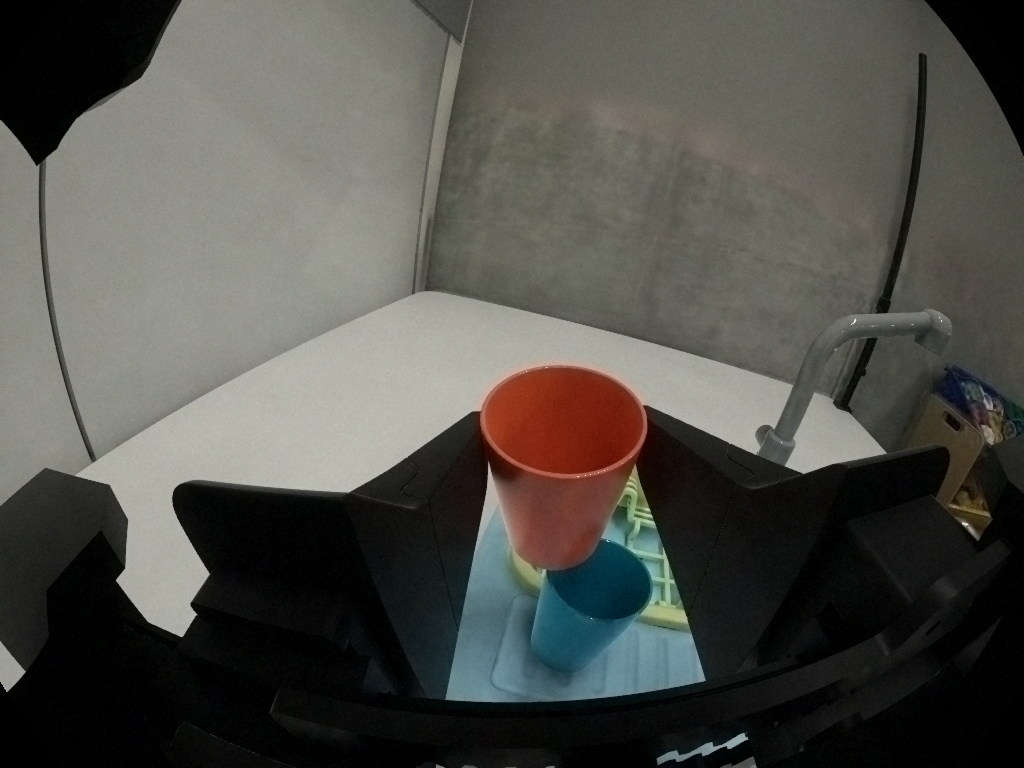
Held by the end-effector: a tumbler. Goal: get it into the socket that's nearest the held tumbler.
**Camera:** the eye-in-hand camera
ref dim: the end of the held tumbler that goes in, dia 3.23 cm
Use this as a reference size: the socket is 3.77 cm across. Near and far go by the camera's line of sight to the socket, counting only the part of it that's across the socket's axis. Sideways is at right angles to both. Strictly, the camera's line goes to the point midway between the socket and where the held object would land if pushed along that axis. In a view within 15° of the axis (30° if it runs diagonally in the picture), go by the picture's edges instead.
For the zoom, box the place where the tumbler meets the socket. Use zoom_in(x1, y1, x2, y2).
zoom_in(370, 330, 750, 710)
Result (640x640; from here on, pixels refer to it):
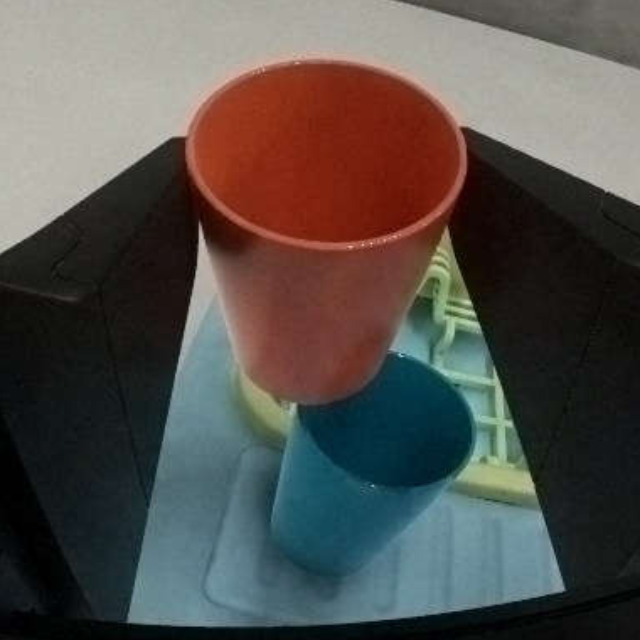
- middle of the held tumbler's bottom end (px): (309, 338)
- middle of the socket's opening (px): (389, 414)
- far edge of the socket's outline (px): (408, 358)
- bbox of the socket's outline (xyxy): [303, 351, 471, 487]
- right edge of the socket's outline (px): (471, 443)
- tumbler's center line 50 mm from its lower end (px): (326, 154)
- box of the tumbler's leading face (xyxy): [232, 277, 386, 406]
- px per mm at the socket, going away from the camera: 3.4
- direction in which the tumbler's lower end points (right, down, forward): [0.03, 0.80, 0.60]
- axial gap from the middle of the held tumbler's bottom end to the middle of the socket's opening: 16.7 mm
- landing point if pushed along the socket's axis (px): (291, 390)
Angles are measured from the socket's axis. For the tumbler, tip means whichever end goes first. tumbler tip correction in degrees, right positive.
-5.1
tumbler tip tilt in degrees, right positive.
5.1
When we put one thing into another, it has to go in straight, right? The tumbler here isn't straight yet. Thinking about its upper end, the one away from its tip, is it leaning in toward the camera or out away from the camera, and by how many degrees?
In toward the camera, 15.2 degrees.
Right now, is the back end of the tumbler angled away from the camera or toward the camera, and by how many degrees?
Toward the camera, 15.2 degrees
